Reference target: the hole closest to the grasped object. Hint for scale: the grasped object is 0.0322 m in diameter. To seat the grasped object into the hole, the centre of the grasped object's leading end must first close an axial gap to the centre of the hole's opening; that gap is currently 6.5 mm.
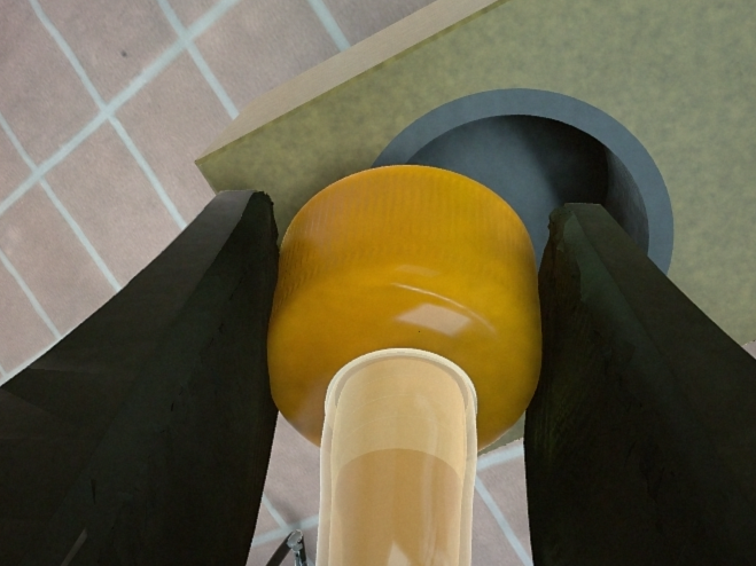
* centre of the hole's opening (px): (510, 250)
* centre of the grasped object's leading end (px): (408, 270)
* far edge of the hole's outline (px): (517, 368)
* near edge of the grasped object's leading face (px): (391, 159)
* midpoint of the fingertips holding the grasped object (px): (407, 277)
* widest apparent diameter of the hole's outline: 277 px
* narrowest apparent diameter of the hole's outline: 251 px
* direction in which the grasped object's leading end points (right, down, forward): [0.01, -0.58, 0.82]
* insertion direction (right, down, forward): [0.00, -0.39, 0.92]
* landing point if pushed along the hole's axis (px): (409, 250)
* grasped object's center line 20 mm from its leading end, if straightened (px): (402, 351)
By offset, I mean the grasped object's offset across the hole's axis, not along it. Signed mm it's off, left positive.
13.6 mm
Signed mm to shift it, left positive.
-13.6 mm
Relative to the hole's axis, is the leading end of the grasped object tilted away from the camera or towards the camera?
towards
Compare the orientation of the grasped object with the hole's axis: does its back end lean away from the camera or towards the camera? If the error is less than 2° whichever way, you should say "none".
away
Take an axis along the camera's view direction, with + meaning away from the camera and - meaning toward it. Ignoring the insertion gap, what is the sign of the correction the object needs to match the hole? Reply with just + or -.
+
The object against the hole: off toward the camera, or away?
toward the camera
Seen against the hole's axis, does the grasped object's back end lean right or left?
left
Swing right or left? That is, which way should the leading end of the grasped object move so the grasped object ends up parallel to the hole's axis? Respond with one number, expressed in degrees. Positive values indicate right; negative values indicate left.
-2
